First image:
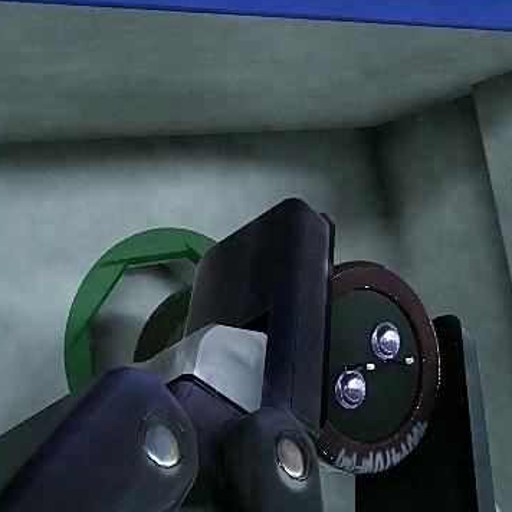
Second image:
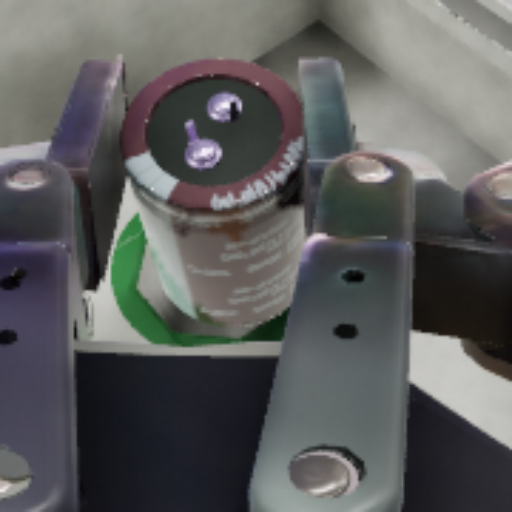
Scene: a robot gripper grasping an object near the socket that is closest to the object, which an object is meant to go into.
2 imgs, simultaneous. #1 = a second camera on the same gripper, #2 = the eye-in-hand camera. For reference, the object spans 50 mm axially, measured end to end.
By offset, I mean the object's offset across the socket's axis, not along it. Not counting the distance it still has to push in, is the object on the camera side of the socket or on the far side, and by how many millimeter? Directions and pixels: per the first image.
On the far side, 1.9 mm.
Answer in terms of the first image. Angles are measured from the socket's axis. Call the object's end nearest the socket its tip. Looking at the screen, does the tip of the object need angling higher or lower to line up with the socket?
Lower
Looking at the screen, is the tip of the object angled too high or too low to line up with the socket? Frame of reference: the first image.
Too high
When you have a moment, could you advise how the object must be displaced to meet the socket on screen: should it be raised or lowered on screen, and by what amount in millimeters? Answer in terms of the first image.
Raised, 4.9 mm
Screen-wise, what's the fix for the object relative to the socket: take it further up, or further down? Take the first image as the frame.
Take it further up on the screen.
